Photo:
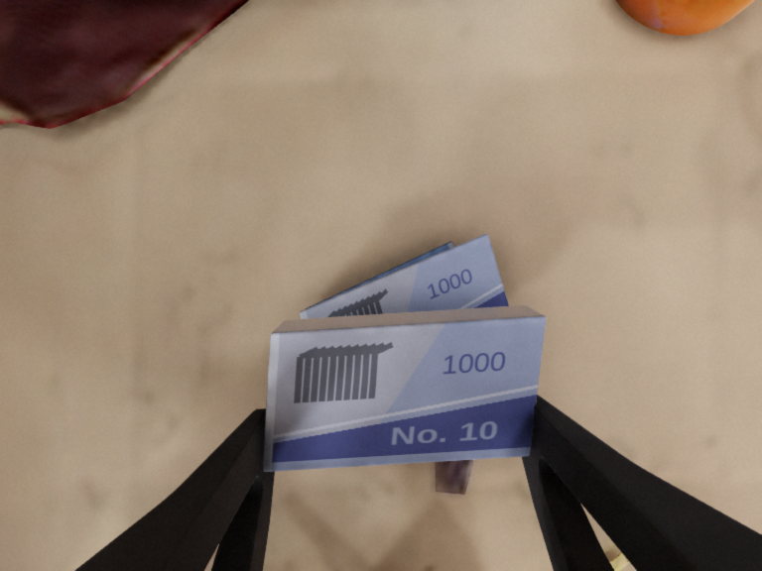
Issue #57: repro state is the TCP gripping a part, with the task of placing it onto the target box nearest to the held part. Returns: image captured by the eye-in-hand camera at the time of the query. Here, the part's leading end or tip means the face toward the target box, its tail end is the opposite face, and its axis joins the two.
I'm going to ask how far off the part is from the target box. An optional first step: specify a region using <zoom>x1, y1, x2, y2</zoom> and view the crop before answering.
<zoom>210, 121, 660, 571</zoom>
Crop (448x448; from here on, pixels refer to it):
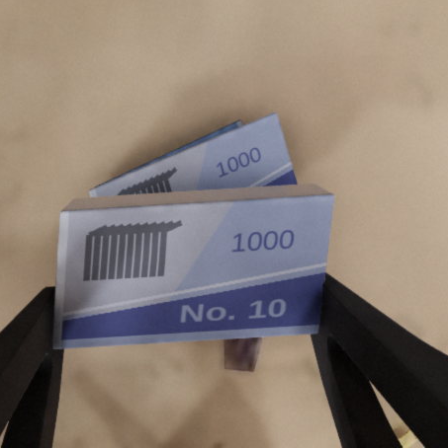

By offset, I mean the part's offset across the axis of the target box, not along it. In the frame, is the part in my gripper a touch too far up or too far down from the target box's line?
down

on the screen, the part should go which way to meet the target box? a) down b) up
b

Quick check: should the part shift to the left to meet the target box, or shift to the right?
It should shift to the right.

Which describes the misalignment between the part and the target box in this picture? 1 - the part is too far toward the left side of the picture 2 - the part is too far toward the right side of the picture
1

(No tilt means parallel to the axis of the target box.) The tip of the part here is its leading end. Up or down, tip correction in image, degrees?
Down 9°

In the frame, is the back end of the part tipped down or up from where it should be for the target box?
down

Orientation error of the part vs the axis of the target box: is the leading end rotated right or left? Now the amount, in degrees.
2° left

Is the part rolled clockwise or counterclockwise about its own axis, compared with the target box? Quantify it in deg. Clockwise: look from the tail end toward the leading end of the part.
19° clockwise

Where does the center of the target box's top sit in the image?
(195, 204)

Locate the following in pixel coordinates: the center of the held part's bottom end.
(187, 253)

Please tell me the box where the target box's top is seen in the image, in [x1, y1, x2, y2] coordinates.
[88, 111, 304, 293]

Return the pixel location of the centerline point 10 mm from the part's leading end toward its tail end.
(189, 269)

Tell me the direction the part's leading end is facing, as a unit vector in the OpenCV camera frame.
[-0.01, -0.14, 0.99]

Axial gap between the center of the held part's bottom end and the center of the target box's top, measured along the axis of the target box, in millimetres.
Hard to tell from nearly end-on: about 10 to 24 mm. A look from the side would settle it.

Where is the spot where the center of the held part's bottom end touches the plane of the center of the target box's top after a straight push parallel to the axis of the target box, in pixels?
(185, 241)

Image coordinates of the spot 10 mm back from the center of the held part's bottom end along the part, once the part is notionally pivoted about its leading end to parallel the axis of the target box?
(188, 262)
